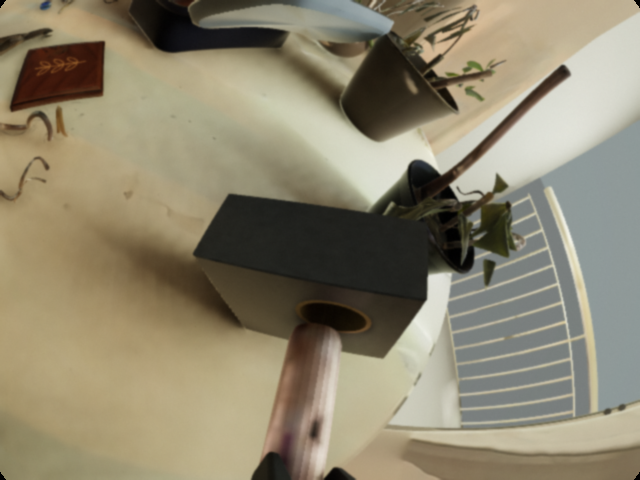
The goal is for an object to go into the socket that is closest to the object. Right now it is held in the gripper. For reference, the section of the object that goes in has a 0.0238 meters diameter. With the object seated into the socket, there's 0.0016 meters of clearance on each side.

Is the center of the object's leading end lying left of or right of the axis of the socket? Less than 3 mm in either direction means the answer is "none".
Left
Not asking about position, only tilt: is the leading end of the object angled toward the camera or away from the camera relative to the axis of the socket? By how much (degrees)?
8 deg away
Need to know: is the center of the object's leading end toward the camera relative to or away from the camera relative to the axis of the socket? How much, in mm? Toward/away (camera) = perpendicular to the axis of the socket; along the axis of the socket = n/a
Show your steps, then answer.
Leading end at (316, 333), socket at (332, 318)
Gap along the axis ≈ 1.7 mm
Pushed straight in, it lands at (317, 330)
Its miss has a component of 14.7 px away from the camera
Scale that way ≈ 0.79 px/mm
Offset = 14.7 / 0.79 = 18.6 mm
Answer: 18.6 mm away
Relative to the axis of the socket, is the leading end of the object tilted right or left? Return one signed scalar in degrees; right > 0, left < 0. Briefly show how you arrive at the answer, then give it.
Leading end at (316, 333)
50 mm back along its center line: (296, 444)
If it were straight, that would be at (287, 441)
The difference has a component of 9.3 px right
At about 2.58 px/mm, that's 9.3 / 2.58 = 3.6 mm
Its back end leans asin(3.6 / 50) = 4° that way, so its leading end points left
Answer: -4
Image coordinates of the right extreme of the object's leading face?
(340, 337)
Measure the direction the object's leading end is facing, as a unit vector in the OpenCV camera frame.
[0.15, -0.69, 0.71]
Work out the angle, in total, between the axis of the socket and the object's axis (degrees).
9
